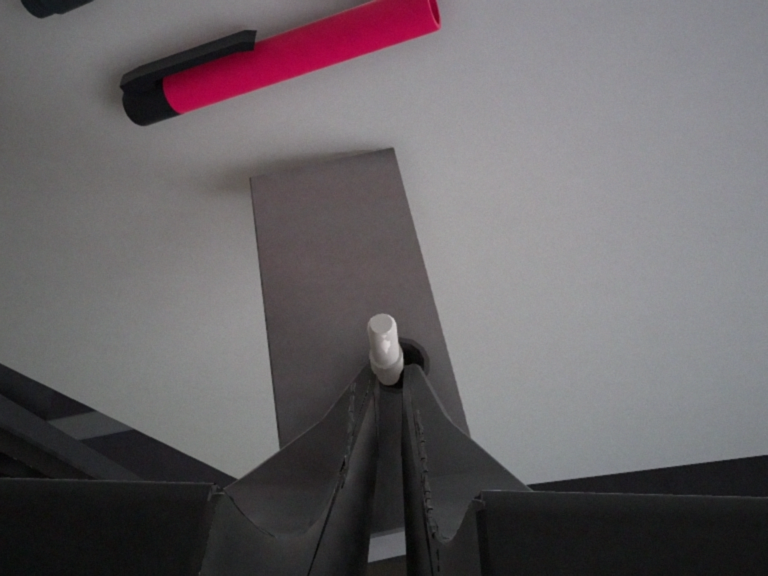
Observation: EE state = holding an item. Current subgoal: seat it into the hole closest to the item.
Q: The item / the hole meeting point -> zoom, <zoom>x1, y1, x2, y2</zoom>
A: <zoom>280, 280, 500, 500</zoom>
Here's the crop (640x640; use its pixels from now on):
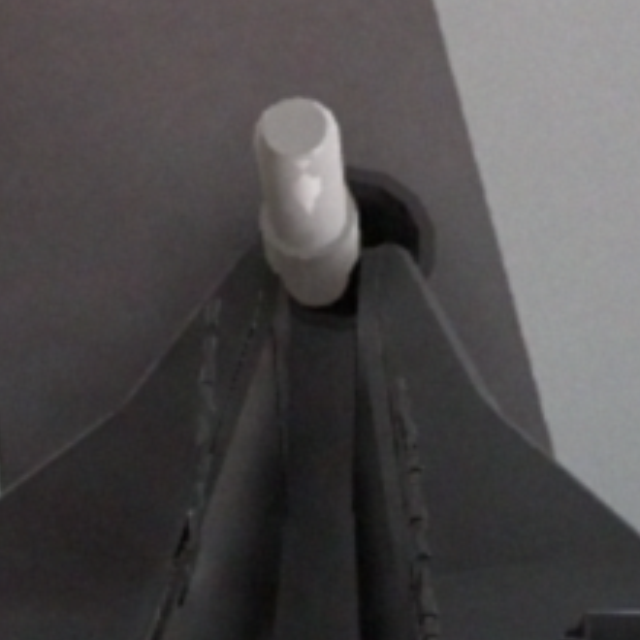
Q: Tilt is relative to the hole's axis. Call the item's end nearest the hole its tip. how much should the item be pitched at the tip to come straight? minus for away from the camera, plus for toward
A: +2°
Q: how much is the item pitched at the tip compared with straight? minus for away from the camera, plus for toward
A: -2°
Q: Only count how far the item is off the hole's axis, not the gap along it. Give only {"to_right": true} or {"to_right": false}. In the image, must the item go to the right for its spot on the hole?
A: {"to_right": true}
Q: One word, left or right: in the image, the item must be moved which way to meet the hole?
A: right
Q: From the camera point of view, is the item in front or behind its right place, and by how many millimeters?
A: In front, 8.4 mm
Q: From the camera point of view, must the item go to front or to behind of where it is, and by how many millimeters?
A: To behind, 8.4 mm
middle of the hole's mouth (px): [346, 247]
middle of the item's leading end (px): [316, 277]
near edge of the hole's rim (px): [359, 315]
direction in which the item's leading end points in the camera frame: [0.07, 0.52, 0.85]
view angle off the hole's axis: 27°
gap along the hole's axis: 13.0 mm
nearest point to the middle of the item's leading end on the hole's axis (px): [331, 166]
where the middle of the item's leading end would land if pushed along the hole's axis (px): [333, 353]
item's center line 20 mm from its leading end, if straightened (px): [287, 136]
